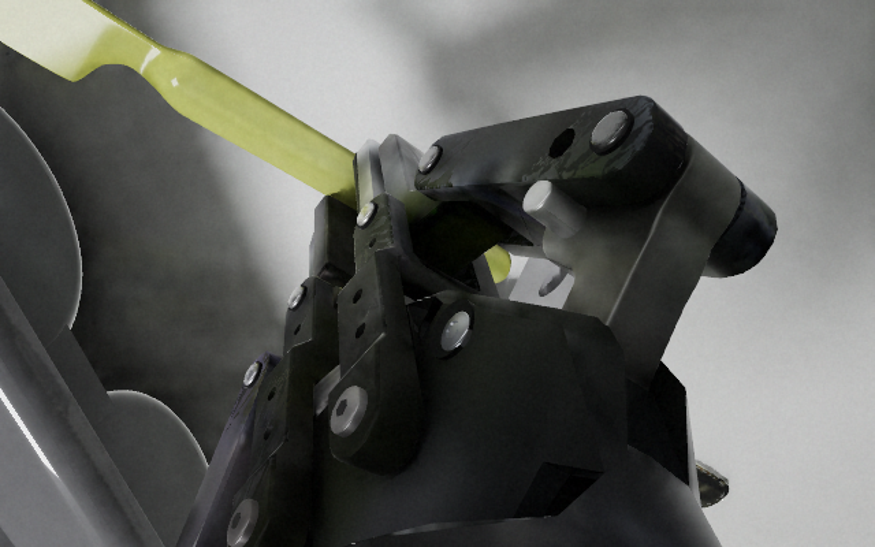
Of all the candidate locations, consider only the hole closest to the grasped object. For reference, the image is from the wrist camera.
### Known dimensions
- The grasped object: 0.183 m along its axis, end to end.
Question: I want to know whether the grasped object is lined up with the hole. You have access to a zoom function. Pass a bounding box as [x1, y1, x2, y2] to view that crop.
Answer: [440, 200, 590, 350]
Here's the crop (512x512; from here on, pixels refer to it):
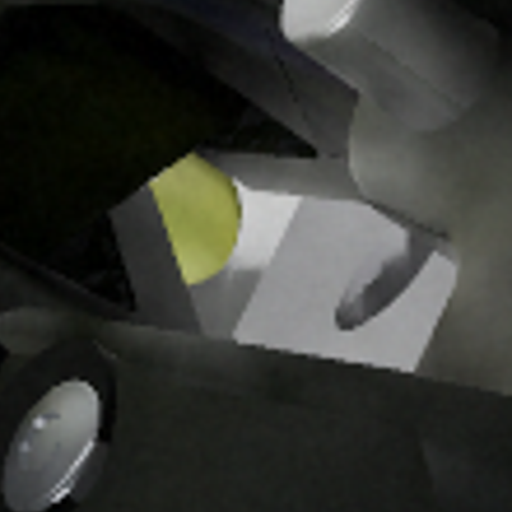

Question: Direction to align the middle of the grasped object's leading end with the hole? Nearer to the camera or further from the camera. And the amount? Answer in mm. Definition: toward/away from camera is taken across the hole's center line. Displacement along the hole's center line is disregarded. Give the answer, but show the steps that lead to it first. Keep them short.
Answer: Leading end at (213, 245), hole at (392, 262)
Gap along the axis ≈ 14.4 mm
Pushed straight in, it lands at (336, 314)
Its miss has a component of 23.0 px further from the camera
Scale that way ≈ 6.15 px/mm
Offset = 23.0 / 6.15 = 3.7 mm
=> Nearer, 3.7 mm

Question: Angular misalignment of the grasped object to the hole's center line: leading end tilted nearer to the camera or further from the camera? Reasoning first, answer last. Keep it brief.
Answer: If it were straight, the grasped object would be seen about 61° from end-on
It's seen about 56° from end-on
Its rear end leans 61 - 56 = 5° nearer to the camera, so its leading end points further from the camera
=> Further

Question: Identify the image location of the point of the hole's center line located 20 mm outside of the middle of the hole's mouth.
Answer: (219, 162)

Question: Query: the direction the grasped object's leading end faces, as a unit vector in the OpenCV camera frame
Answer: [0.77, 0.43, 0.48]
